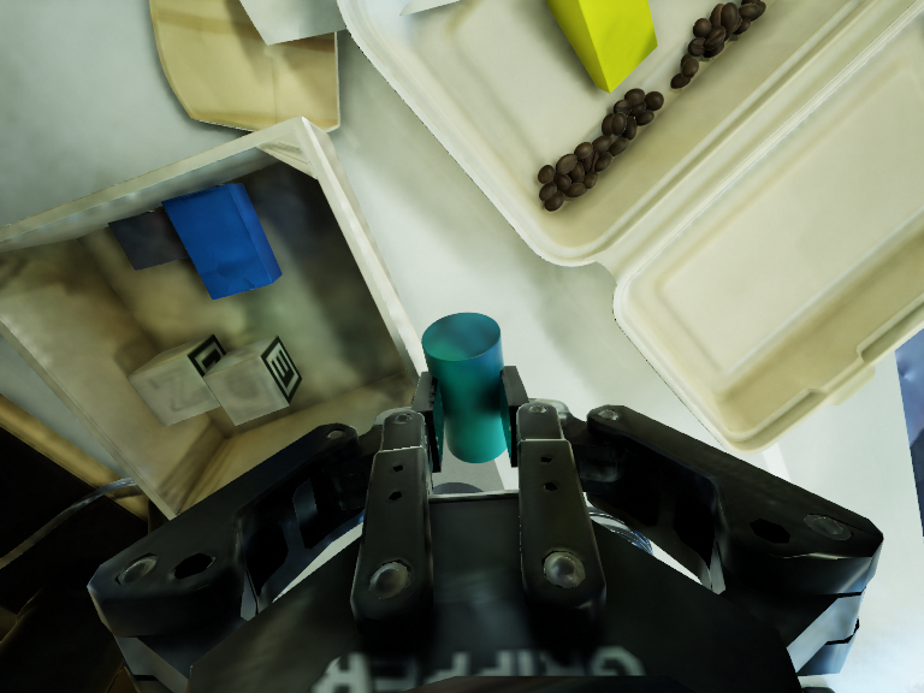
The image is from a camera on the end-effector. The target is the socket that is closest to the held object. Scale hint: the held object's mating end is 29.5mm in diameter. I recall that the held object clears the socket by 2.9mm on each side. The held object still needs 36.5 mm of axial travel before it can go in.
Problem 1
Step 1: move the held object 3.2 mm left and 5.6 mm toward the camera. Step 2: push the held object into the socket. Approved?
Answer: No. Tilt the held object's back end 12.9° right and 19.8° away from the camera, pivoting on its leading end. Then make that move, and slide it straight in.
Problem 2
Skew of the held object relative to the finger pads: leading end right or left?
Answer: right
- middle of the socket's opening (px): (459, 507)
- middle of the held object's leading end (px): (478, 436)
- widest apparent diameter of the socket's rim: 74 px
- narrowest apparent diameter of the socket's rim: 53 px
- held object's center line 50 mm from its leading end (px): (463, 352)
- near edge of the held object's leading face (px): (476, 464)
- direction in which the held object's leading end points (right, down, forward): [0.14, 0.78, 0.62]
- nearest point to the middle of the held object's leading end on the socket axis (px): (470, 442)
